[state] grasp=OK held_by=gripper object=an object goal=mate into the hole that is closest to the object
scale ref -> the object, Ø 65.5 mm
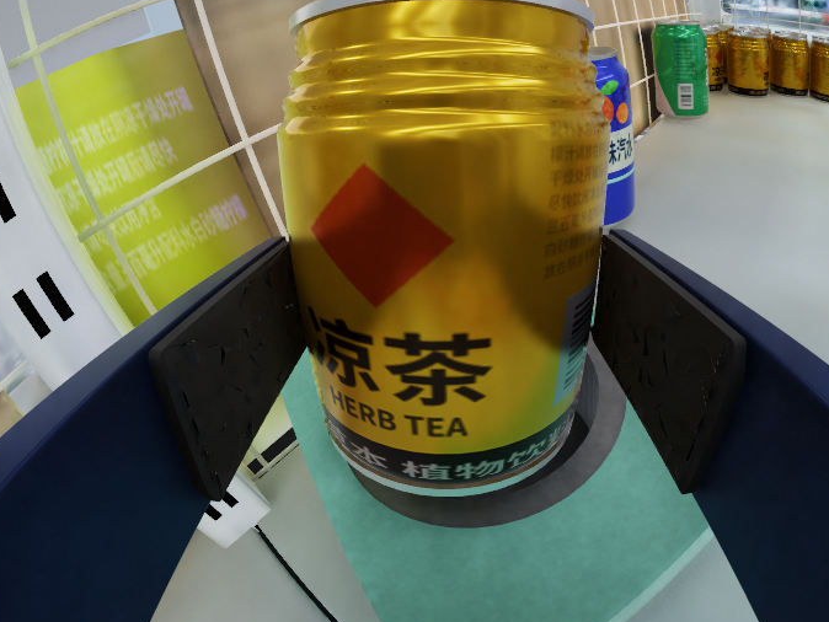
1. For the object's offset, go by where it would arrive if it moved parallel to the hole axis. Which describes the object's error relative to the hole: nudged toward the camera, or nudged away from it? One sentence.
It's nudged toward the camera.
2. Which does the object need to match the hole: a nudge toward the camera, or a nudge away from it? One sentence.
It needs a nudge away from the camera.
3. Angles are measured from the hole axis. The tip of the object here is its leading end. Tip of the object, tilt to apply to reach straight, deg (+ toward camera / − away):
-9°
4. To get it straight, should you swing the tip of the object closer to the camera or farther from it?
farther
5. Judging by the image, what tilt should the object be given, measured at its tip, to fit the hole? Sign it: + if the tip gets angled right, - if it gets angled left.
13°
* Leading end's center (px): (449, 399)
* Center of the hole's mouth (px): (477, 391)
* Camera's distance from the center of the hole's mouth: 12.9 cm
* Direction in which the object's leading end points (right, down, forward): [0.01, 0.91, 0.41]
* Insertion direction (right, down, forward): [0.21, 0.80, 0.56]
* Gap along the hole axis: 9.5 mm
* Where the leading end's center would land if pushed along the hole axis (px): (456, 420)
